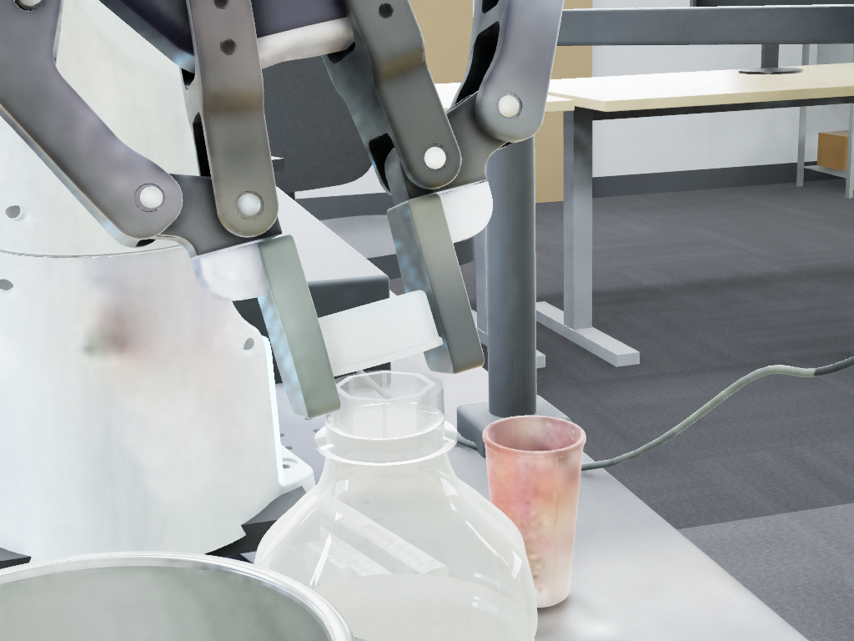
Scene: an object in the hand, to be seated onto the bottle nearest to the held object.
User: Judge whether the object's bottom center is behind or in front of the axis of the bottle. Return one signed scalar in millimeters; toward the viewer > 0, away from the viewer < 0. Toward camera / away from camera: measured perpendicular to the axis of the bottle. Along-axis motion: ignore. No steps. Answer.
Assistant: 0

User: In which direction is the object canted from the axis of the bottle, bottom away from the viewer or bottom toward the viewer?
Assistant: toward

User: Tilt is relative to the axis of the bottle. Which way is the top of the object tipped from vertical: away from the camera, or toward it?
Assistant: away

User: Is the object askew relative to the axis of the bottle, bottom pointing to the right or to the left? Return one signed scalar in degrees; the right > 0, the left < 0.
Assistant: +13

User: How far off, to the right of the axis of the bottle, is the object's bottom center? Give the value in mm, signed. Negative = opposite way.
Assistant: -1

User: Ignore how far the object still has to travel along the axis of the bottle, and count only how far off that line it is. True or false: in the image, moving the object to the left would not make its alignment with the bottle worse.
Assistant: False
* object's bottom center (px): [379, 361]
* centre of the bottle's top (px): [384, 385]
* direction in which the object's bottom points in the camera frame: [0.27, 0.96, 0.03]
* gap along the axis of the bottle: 5 mm
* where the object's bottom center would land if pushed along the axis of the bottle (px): [380, 385]
